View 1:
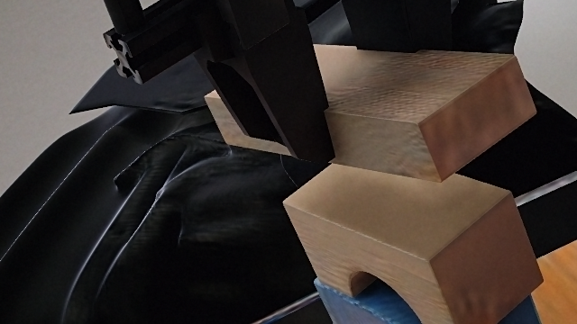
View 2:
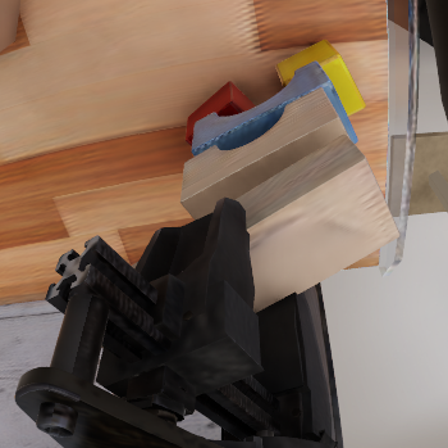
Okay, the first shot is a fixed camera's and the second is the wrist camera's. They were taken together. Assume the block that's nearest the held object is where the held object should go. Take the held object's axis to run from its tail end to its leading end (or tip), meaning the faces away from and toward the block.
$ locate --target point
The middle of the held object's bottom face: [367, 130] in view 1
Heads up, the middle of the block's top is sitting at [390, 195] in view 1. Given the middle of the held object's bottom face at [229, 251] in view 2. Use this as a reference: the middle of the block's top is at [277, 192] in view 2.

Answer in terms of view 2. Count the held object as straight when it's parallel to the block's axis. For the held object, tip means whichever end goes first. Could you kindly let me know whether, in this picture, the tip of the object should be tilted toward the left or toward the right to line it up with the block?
The tip should be tilted toward the right.
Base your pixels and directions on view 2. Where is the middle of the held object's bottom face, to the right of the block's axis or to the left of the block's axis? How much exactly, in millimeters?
17.2 mm left
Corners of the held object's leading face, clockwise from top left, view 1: [226, 144], [309, 90], [539, 114], [442, 183]
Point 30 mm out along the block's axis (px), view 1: [350, 99]
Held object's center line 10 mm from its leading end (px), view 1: [351, 93]
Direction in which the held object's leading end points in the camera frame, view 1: [0.39, 0.86, 0.34]
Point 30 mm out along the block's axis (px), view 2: [288, 248]
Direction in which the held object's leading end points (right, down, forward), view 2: [-0.13, -0.67, 0.73]
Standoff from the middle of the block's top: 29.4 mm
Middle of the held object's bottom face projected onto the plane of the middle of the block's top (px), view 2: [227, 196]
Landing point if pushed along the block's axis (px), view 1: [407, 227]
